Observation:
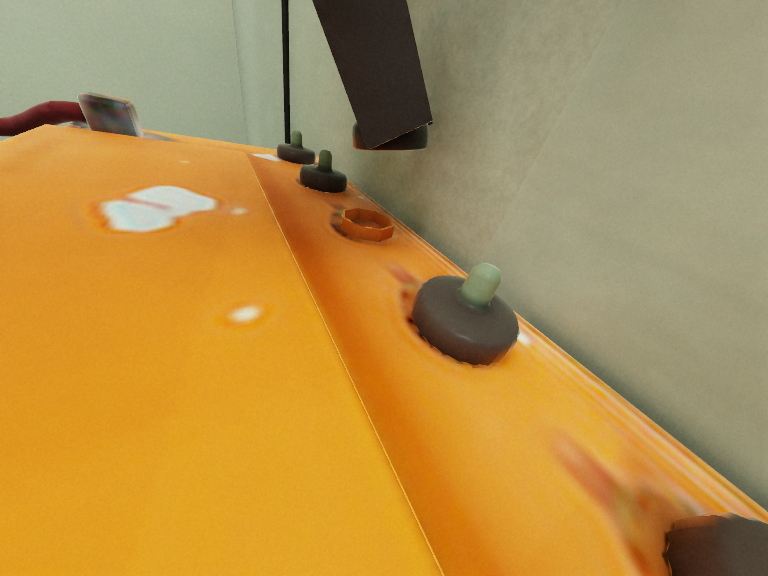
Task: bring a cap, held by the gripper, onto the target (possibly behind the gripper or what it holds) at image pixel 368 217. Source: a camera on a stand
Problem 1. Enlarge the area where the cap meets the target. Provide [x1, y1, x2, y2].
[310, 120, 470, 280]
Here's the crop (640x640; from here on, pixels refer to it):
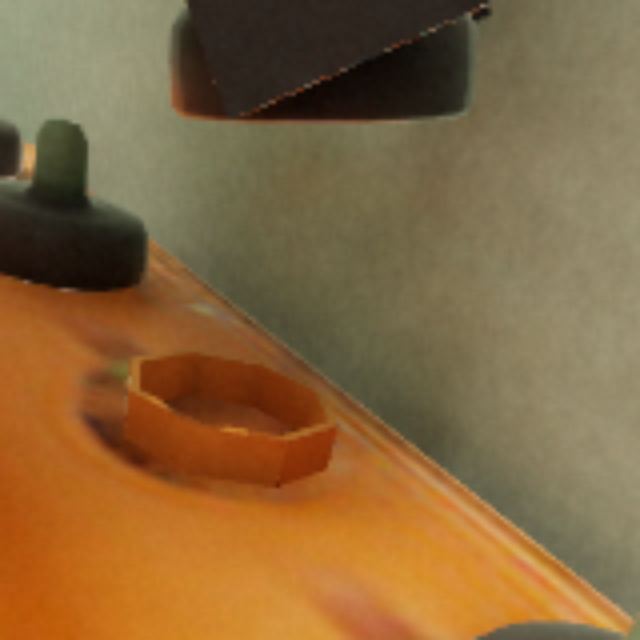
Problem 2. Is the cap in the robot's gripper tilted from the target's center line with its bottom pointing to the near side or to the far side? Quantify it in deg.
2° to the near side
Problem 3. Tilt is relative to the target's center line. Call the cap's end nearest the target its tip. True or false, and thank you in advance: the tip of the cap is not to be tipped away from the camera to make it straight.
False
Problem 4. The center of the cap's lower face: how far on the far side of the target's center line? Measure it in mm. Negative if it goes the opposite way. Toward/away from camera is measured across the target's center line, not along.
3.5
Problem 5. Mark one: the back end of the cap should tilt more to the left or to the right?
right
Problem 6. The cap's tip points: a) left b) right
b
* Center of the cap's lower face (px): (321, 113)
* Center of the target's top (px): (233, 391)
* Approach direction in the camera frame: [-0.22, 0.78, 0.58]
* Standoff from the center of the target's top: 34.4 mm
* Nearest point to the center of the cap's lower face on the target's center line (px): (288, 107)
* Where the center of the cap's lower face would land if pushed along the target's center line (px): (263, 389)
